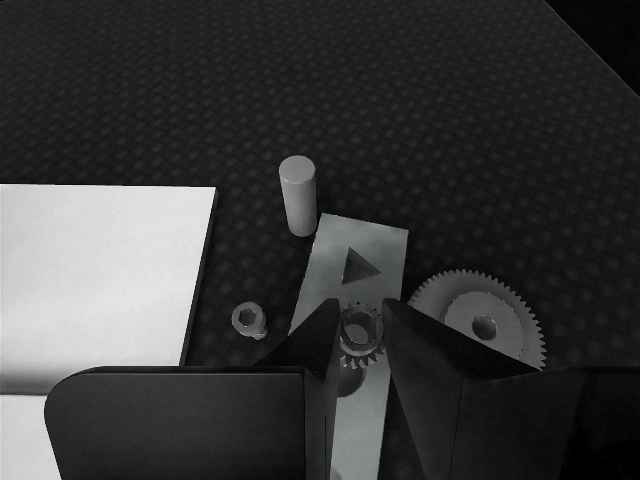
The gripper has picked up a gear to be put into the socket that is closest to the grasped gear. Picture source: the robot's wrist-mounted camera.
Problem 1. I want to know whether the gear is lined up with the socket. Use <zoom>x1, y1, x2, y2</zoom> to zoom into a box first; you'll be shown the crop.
<zoom>280, 270, 440, 430</zoom>
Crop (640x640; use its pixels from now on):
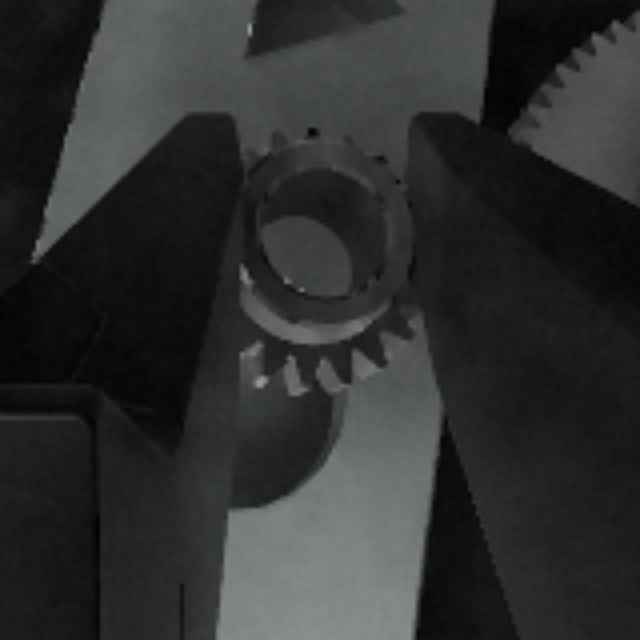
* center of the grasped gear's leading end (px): (297, 270)
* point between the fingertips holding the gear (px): (302, 174)
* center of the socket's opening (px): (231, 381)

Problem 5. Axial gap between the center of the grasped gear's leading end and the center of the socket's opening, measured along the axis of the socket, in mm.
Unclear when looking along the axis: probably 3 to 18 mm. A side view would settle it.
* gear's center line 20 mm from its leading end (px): (323, 231)

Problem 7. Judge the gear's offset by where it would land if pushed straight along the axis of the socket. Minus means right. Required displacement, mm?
6 mm

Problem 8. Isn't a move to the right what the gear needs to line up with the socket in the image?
No
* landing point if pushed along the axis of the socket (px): (285, 294)
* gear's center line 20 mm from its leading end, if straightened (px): (320, 225)

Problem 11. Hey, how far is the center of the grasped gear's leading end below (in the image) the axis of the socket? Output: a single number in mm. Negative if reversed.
-9

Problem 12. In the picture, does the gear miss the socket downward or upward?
It misses upward in the picture.

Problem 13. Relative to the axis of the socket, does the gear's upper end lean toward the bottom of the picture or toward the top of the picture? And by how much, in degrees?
down, 1°
